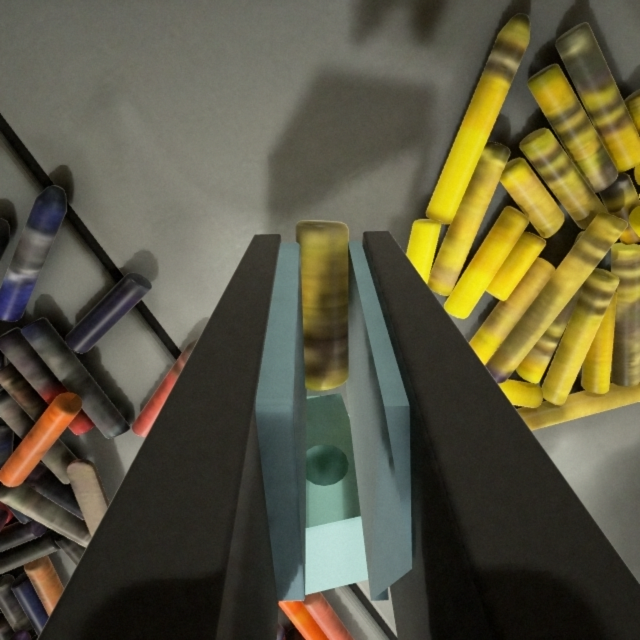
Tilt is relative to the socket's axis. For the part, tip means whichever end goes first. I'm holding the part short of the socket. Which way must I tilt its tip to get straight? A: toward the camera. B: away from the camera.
B

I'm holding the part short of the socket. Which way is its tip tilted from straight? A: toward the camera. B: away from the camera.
A

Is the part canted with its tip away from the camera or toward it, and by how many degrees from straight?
Tip toward the camera, 21°
